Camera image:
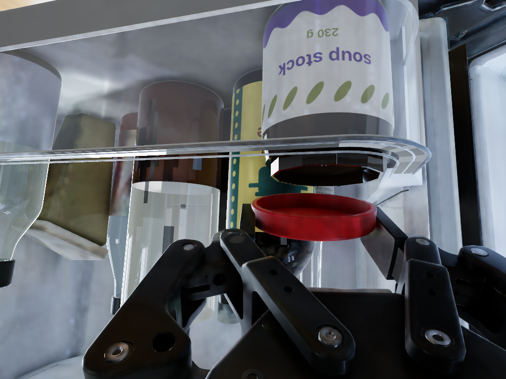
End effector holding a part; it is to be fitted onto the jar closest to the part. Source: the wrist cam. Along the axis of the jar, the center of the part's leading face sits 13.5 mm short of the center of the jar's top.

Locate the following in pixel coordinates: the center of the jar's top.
(325, 177)
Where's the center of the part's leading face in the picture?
(311, 202)
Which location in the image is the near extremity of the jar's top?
(326, 164)
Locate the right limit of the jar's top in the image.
(383, 177)
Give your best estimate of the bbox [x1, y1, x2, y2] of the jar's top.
[271, 164, 382, 187]
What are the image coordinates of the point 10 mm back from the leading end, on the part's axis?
(311, 221)
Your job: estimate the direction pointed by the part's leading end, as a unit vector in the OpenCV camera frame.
[0.00, -0.99, -0.16]
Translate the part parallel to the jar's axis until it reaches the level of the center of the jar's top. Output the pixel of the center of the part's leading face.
(312, 177)
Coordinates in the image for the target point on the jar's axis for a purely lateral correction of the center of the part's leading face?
(325, 203)
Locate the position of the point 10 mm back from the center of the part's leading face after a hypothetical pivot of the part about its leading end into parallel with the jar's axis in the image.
(311, 221)
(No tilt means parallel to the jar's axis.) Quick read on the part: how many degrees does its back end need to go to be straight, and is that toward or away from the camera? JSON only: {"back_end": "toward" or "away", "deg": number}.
{"back_end": "toward", "deg": 18.5}
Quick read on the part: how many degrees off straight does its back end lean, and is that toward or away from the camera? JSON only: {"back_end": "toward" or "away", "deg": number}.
{"back_end": "away", "deg": 18.5}
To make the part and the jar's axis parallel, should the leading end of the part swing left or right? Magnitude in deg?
Left, 1.5 deg
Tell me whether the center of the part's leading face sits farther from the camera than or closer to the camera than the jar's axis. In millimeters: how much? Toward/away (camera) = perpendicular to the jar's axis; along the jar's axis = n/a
Hard to tell from this view: probably between 3.0 mm closer and 9.0 mm farther. A closer look or another angle would help.
